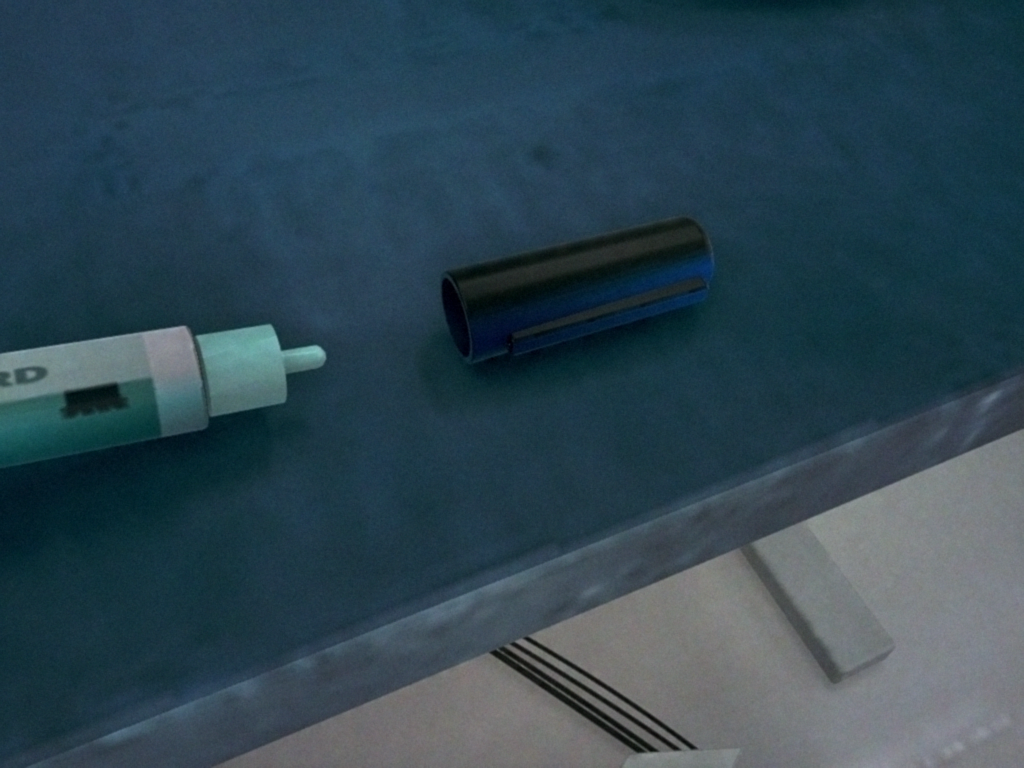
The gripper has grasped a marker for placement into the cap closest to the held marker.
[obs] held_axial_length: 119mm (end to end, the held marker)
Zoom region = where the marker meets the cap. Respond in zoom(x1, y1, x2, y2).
zoom(0, 10, 620, 630)
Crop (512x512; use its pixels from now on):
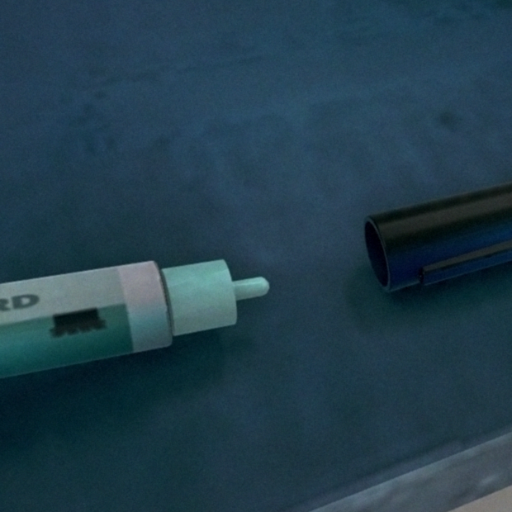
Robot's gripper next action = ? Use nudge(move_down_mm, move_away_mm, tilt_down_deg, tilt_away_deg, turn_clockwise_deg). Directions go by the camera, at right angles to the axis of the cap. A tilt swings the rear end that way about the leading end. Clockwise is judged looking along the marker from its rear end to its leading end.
nudge(-0.2, 2.4, 6, 7, 0)
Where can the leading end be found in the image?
(268, 284)
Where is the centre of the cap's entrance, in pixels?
(376, 254)
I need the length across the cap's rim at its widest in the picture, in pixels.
68 px
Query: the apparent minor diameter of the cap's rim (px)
16 px
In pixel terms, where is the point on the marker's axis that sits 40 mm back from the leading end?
(44, 323)
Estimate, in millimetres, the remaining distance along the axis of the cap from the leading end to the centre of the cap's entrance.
23 mm
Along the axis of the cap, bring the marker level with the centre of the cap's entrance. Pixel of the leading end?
(379, 254)
